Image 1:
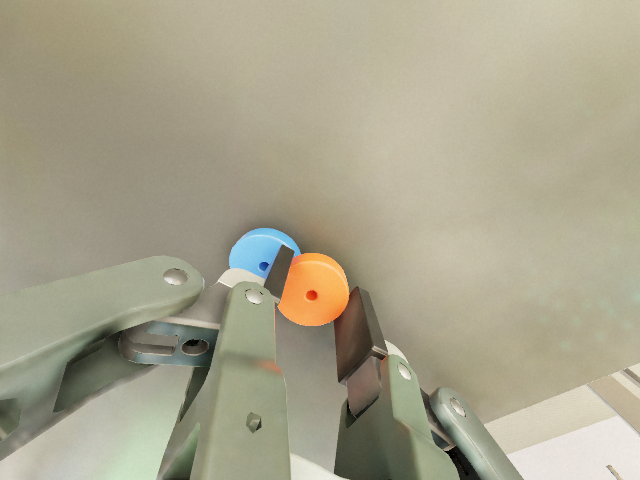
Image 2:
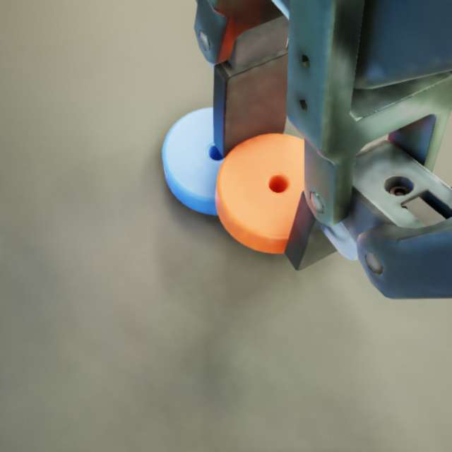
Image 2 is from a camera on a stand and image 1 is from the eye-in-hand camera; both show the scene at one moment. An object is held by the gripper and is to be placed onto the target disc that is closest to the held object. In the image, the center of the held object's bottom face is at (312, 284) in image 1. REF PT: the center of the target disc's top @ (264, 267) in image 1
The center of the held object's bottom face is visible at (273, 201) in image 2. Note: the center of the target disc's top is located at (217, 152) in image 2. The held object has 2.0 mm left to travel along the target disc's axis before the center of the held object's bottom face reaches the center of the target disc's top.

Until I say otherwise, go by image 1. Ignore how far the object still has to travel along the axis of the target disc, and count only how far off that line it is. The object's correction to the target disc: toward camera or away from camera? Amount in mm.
Toward camera, 1.4 mm.

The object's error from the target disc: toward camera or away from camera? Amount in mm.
Away from camera, 1.4 mm.

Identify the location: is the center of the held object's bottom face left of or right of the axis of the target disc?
Right

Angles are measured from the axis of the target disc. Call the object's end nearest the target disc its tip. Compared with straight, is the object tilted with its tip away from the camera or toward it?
It's tilted with its tip away from the camera.
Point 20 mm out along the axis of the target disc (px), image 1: (252, 292)
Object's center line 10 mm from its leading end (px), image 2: (277, 184)
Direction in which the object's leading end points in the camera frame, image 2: [-0.06, 0.46, 0.89]
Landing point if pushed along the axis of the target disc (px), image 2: (272, 204)
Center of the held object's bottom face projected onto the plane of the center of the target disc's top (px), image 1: (312, 282)
